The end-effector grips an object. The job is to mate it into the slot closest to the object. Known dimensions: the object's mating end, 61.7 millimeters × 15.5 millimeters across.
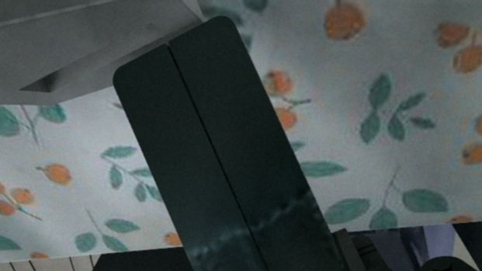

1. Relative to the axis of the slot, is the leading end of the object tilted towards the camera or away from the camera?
Away
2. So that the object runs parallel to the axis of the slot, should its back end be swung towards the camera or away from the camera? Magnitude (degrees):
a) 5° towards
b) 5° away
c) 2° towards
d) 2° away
b
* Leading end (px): (172, 47)
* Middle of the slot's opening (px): (95, 61)
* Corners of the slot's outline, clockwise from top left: (17, 90), (150, 22), (168, 33), (50, 92)
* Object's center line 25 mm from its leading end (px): (194, 95)
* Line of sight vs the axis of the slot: 71°
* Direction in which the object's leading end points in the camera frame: [-0.41, -0.91, 0.05]
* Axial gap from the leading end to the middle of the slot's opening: 5 mm
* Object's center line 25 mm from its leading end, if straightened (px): (194, 96)
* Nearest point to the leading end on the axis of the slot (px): (100, 71)
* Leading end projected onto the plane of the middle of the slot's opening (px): (168, 36)
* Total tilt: 5°
